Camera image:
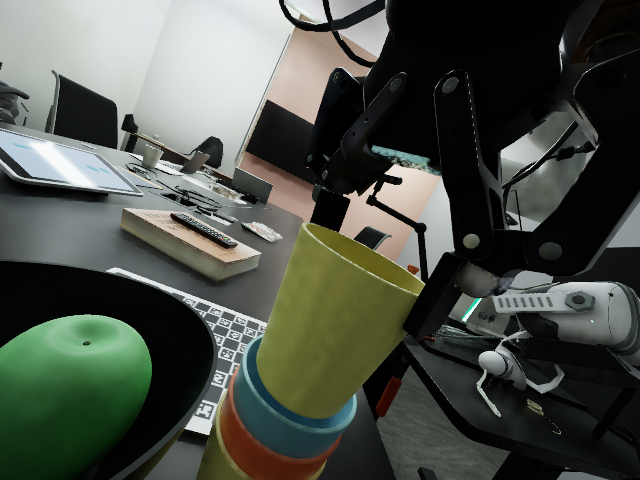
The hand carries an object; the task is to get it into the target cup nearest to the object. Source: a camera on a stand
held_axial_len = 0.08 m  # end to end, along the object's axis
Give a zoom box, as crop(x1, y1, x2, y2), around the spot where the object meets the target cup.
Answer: crop(120, 150, 450, 480)
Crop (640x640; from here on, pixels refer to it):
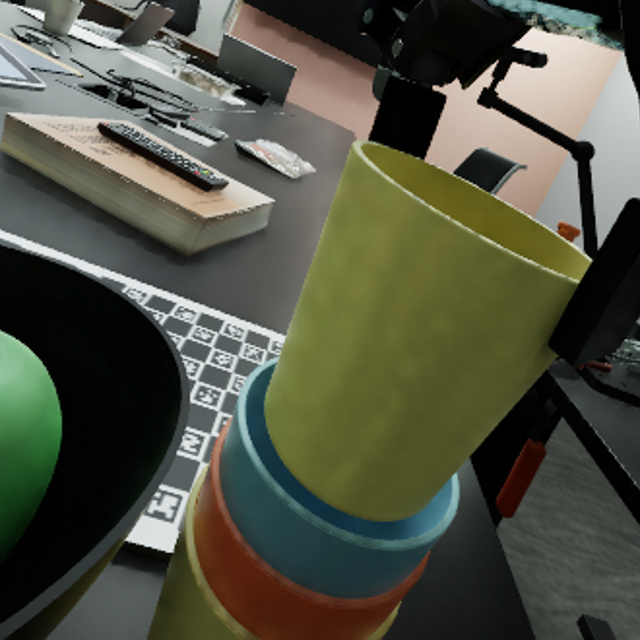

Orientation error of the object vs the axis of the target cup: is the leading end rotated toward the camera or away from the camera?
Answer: Away

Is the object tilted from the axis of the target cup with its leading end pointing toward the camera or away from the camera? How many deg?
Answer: Away, 2 deg

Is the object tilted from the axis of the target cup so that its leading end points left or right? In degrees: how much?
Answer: Left, 2 deg

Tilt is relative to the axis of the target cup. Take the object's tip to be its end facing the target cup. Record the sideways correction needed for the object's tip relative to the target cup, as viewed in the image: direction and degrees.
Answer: Right, 2°

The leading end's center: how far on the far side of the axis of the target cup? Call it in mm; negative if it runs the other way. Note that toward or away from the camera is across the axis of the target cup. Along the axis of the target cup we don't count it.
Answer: -10.4

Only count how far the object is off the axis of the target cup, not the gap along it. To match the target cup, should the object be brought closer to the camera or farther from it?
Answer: Farther

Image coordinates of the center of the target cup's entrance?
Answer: (352, 430)

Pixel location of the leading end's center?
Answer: (351, 431)

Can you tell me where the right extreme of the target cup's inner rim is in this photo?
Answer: (452, 494)

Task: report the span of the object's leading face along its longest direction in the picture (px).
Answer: 197 px

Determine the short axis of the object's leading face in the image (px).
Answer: 129 px

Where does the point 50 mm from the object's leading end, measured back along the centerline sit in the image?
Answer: (428, 296)

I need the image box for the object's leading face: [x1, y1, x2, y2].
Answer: [262, 364, 434, 525]

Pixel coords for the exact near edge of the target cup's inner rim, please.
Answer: (310, 512)

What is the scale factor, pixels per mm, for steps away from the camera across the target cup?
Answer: 1.9

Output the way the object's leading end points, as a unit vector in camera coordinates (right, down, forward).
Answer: [-0.45, 0.87, 0.17]

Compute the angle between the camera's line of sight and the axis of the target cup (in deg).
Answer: 56 deg

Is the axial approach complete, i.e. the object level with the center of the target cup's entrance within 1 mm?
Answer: No

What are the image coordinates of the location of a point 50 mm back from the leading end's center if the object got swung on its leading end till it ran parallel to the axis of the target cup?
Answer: (423, 290)
